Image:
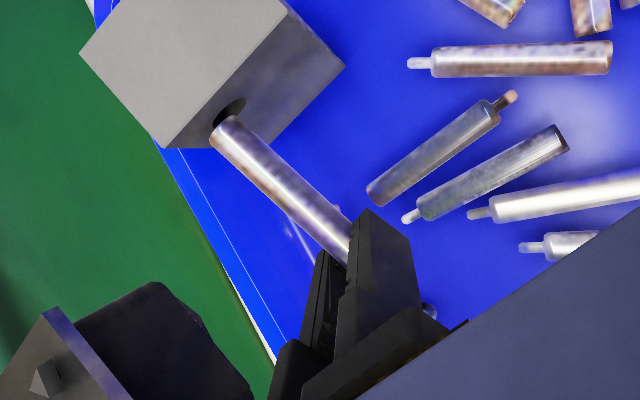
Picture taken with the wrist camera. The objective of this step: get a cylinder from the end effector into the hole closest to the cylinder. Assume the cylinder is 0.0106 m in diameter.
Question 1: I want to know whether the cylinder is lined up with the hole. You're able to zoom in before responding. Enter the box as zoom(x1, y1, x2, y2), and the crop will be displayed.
zoom(140, 70, 360, 290)
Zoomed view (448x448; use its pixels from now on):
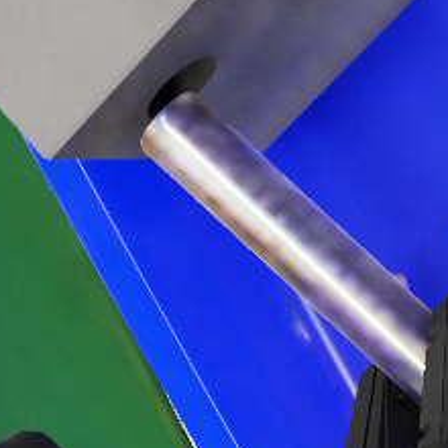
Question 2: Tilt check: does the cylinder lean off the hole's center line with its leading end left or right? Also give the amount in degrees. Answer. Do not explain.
5° left
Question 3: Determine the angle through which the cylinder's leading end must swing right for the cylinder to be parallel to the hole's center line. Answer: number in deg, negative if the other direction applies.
5
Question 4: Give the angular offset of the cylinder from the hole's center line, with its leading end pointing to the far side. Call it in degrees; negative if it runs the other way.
-5
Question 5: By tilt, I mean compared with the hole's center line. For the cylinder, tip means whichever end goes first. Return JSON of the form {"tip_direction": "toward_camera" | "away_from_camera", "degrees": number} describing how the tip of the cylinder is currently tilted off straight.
{"tip_direction": "toward_camera", "degrees": 5}
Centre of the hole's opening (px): (182, 88)
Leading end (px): (165, 118)
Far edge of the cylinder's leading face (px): (171, 125)
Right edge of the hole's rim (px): (216, 58)
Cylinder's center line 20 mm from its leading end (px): (272, 216)
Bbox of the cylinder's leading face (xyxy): [137, 89, 192, 147]
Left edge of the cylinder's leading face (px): (139, 147)
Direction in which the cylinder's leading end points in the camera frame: [-0.74, -0.68, -0.02]
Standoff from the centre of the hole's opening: 2.7 mm
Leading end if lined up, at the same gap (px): (195, 102)
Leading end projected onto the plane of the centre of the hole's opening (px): (152, 104)
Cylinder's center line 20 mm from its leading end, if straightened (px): (261, 225)
